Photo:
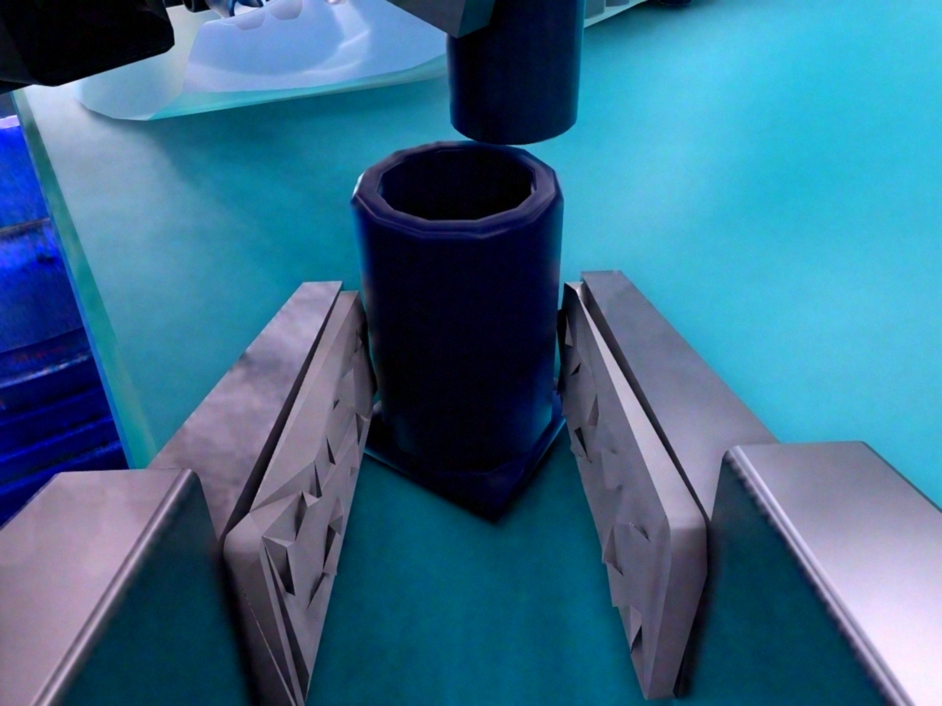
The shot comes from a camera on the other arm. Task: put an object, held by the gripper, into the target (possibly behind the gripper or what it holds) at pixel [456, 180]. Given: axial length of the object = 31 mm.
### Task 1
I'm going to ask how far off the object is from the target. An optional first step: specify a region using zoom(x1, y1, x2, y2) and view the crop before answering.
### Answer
zoom(210, 0, 650, 440)
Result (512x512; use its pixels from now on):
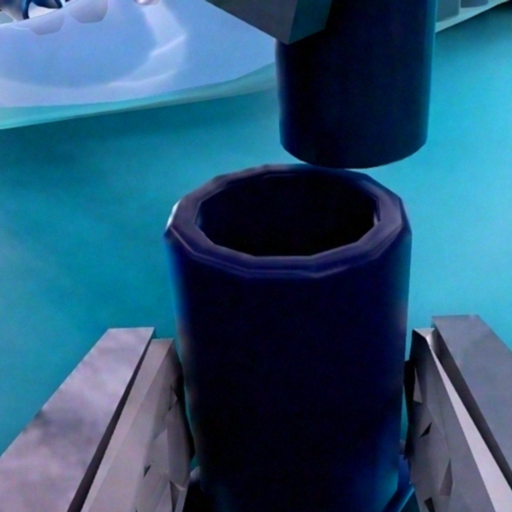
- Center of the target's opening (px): (287, 209)

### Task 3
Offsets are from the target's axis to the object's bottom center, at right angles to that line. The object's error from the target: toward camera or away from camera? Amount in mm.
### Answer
Away from camera, 10.2 mm.

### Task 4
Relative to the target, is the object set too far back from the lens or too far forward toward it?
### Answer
Too far back from the lens, 10.2 mm.
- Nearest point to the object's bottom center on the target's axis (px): (286, 196)
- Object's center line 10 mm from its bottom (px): (353, 12)
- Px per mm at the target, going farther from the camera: 6.0
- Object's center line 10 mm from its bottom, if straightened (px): (355, 12)
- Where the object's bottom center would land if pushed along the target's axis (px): (353, 154)

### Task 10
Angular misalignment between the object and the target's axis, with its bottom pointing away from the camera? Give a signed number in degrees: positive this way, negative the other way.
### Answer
-1
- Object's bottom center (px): (353, 141)

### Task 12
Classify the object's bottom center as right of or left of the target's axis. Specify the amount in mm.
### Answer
Right, 5.4 mm
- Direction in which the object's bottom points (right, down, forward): [0.04, 0.76, 0.65]
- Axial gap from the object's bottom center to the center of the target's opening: 1.1 mm
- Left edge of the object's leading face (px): (280, 144)
